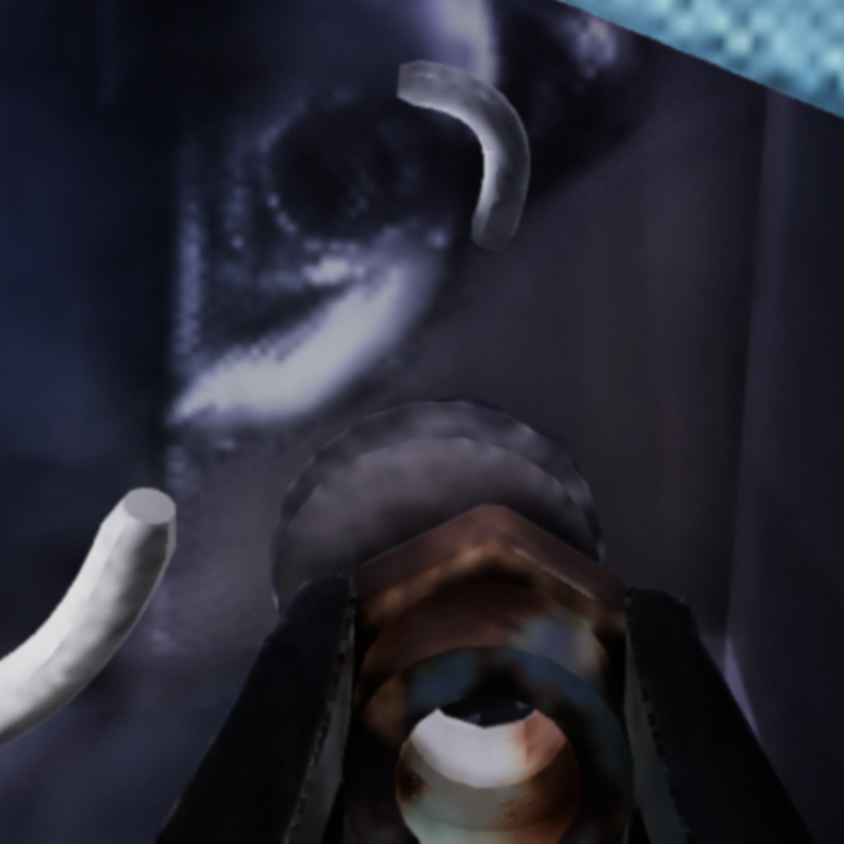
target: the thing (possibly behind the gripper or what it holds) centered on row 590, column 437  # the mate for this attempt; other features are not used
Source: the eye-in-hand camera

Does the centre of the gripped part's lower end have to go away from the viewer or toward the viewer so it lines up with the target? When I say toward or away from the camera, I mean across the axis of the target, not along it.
Toward

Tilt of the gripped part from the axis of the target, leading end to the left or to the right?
Right

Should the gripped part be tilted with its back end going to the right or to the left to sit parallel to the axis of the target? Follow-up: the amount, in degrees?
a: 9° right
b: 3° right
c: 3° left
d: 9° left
b

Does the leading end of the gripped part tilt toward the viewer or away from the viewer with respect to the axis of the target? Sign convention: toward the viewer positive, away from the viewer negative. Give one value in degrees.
-7

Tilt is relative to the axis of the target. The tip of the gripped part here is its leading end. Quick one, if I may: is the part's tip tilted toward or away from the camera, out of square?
Away

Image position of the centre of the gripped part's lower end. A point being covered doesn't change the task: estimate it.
(487, 647)

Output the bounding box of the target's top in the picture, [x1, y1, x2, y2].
[273, 443, 598, 726]

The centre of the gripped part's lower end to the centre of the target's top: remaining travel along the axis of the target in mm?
2.9 mm

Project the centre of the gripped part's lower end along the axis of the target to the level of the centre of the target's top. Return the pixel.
(485, 623)

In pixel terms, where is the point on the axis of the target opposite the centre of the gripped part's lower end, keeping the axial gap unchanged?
(438, 612)

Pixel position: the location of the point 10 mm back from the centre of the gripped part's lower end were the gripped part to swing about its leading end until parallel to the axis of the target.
(494, 739)
